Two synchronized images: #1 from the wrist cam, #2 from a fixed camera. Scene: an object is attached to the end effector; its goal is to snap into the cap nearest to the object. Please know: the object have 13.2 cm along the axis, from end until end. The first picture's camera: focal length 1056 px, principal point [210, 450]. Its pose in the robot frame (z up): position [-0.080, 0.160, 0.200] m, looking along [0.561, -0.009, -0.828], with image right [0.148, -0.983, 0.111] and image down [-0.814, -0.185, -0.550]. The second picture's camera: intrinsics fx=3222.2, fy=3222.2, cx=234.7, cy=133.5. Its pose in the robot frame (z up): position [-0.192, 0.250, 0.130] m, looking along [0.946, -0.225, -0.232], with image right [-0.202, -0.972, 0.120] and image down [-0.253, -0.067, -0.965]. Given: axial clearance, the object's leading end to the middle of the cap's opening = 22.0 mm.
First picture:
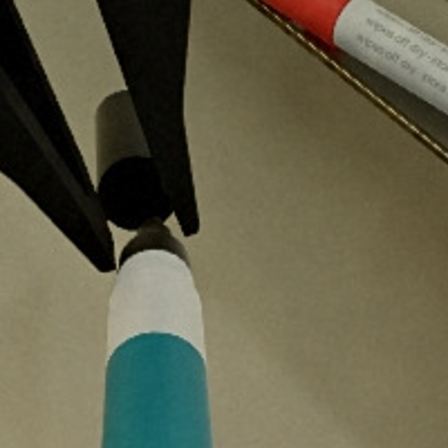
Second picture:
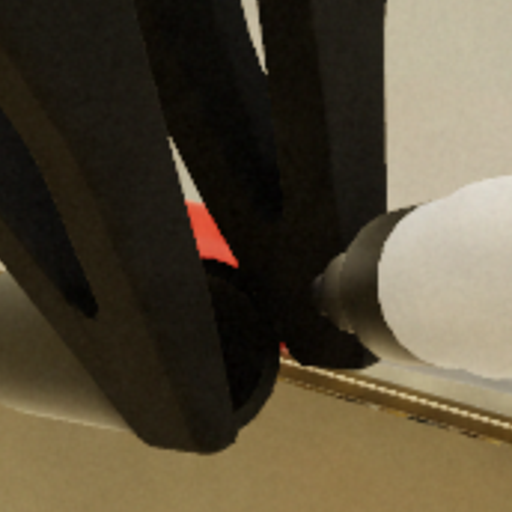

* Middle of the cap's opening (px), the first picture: [138, 195]
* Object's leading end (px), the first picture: [153, 220]
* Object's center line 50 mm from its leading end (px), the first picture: [155, 353]
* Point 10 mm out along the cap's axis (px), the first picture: [141, 217]
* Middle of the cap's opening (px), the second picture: [198, 350]
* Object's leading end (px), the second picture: [320, 295]
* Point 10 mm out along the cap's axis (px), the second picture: [246, 354]
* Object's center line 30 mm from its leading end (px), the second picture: [471, 281]
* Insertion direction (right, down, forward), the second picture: [-0.45, 0.03, 0.89]
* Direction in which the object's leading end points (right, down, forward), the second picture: [-0.38, 0.08, 0.92]
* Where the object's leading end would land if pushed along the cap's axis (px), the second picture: [211, 290]
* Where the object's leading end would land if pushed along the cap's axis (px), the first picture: [145, 170]
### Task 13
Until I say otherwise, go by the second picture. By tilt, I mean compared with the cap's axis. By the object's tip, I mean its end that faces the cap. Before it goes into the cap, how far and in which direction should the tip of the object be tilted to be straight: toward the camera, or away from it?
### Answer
4.6° toward the camera
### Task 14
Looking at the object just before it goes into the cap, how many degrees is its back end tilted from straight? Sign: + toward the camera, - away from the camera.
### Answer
+4.6°
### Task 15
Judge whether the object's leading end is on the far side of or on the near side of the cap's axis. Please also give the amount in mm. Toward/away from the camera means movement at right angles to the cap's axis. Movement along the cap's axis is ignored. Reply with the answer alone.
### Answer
Far side, 1 mm
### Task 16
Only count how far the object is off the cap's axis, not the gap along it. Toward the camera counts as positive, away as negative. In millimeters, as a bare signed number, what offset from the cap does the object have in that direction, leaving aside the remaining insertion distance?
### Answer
-1
